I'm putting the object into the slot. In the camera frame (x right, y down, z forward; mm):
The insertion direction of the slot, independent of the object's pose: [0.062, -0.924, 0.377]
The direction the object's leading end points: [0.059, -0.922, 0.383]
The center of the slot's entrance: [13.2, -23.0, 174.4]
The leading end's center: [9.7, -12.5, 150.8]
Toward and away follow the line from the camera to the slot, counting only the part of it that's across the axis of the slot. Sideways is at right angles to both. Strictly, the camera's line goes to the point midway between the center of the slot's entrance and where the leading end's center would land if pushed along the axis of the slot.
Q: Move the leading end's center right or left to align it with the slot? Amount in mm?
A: 1.5 mm right
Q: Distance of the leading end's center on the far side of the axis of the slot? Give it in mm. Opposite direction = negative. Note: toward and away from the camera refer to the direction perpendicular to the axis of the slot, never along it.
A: -18.0
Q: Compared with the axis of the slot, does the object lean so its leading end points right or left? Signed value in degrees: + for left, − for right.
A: 0
